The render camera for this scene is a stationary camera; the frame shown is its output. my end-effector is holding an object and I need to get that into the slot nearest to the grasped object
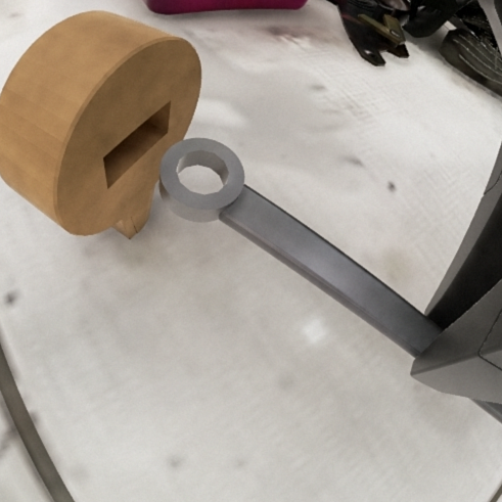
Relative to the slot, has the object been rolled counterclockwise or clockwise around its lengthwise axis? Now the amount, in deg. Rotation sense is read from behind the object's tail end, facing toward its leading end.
Counterclockwise, 4°

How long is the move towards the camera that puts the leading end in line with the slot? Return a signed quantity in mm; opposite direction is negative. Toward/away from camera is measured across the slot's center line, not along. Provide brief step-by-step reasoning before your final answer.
Leading end at [167, 157], slot at [139, 143]
Gap along the axis ≈ 8.7 mm
Pushed straight in, it lands at [135, 139]
Its miss has a component of 4.8 px towards the camera
Scale that way ≈ 1.91 px/mm
Offset = 4.8 / 1.91 = 2.5 mm
=> -2.5

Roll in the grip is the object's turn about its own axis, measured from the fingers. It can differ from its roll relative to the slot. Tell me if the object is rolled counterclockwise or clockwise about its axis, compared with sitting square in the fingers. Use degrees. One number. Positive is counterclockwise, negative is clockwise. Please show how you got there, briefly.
Across its leading end, its midline runs from [153, 173] to [179, 143]
Square in the fingers, that would run from [153, 170] to [179, 145]
So it's rolled about 9° counterclockwise
=> 9

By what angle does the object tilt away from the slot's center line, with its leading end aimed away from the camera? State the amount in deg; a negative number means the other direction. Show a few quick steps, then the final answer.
If it were straight, the object would be seen about 69° from end-on
It's seen about 72° from end-on
Its tail end leans 72 - 69 = 3° away from the camera, so its leading end points towards the camera
=> -3

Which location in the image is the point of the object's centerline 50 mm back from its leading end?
[361, 285]

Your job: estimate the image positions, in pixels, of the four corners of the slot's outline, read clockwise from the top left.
[103, 157], [171, 100], [167, 132], [107, 189]

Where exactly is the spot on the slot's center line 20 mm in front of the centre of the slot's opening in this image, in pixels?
[211, 186]

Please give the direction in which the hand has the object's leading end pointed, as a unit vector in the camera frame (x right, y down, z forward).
[-0.83, -0.55, 0.06]

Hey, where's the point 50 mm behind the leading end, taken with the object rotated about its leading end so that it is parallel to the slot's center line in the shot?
[364, 288]
